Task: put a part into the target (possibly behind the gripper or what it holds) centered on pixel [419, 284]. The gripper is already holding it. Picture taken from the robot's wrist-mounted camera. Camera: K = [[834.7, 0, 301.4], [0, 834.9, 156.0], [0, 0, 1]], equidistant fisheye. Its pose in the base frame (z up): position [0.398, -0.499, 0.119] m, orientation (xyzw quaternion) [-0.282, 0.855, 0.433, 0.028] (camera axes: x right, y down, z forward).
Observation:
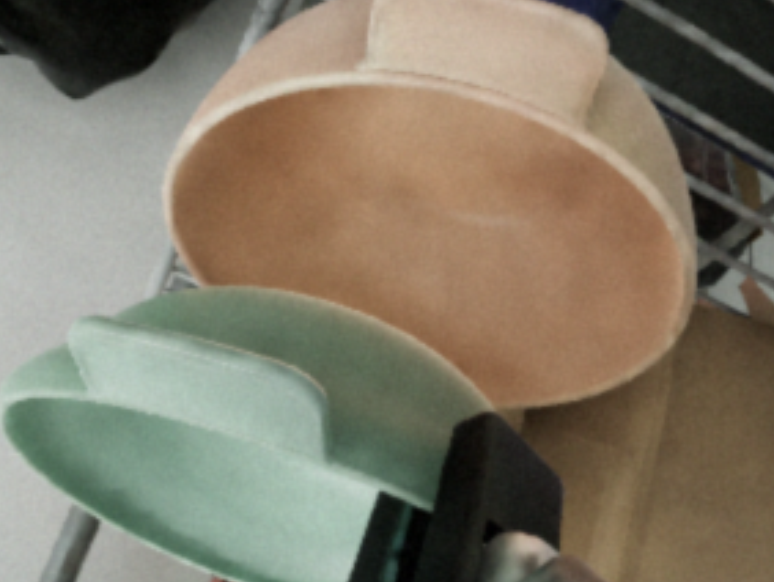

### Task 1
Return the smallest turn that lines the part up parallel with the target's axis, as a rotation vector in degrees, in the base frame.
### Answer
[0, -1, 0]

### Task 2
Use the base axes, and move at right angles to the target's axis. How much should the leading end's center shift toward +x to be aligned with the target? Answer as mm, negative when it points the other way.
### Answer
-6.3

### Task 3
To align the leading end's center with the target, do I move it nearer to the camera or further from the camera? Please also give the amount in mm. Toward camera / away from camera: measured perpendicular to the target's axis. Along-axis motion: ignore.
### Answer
nearer, 18.2 mm

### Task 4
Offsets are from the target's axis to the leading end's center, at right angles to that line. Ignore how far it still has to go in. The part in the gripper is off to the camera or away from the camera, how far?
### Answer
Away from the camera, 18.2 mm.

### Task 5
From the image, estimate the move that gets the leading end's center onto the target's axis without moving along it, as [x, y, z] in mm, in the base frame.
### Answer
[-6.3, -22.9, 0.0]

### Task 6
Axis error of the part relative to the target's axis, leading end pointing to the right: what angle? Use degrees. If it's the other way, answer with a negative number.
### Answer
1

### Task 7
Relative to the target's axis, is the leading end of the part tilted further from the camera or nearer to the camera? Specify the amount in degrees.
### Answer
0°
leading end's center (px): (316, 385)
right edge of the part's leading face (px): (486, 436)
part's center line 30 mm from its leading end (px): (272, 506)
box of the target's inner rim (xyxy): [171, 88, 684, 405]
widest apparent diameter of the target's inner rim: 522 px
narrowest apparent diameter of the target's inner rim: 301 px
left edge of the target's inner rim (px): (171, 210)
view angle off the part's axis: 66°
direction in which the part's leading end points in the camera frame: [0.31, -0.72, 0.63]
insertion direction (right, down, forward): [0.29, -0.73, 0.62]
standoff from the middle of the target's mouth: 22.0 mm
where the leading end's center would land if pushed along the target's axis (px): (342, 305)
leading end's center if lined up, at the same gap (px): (395, 371)
